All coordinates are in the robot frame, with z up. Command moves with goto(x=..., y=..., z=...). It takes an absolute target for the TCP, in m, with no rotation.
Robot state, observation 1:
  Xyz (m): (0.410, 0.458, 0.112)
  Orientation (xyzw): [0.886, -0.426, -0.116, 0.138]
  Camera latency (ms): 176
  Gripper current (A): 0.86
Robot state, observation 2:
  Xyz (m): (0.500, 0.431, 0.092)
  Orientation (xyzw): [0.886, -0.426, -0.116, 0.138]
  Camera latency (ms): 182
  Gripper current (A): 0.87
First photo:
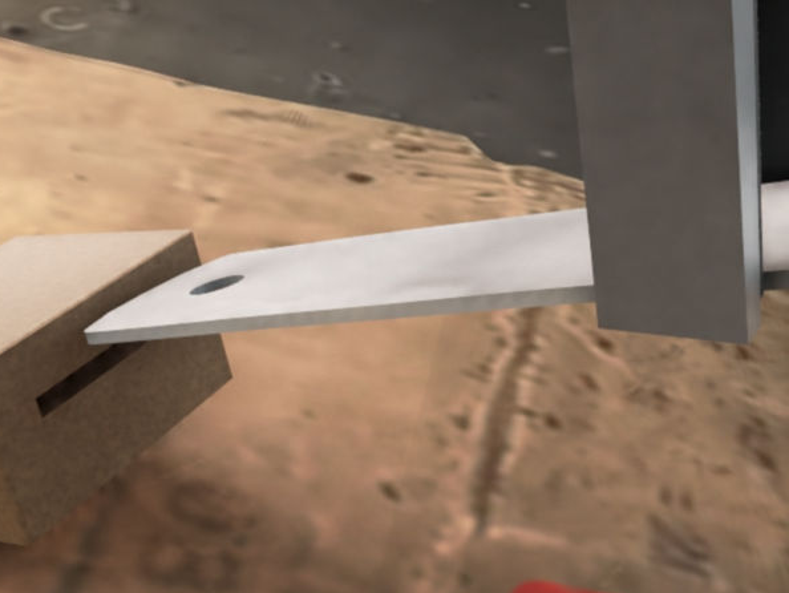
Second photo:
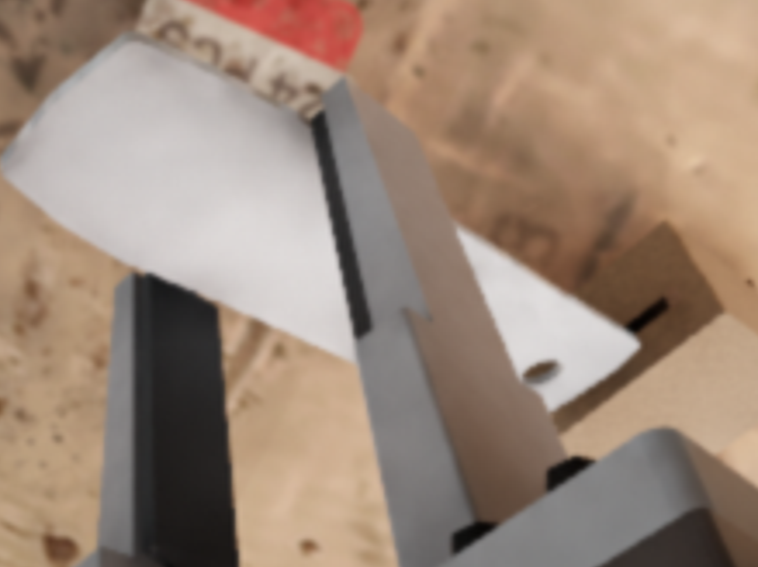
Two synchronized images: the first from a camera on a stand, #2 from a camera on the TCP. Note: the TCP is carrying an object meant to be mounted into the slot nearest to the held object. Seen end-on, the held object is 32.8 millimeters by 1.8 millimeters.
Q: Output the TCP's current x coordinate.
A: 0.500

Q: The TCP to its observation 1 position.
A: goto(x=0.410, y=0.458, z=0.112)
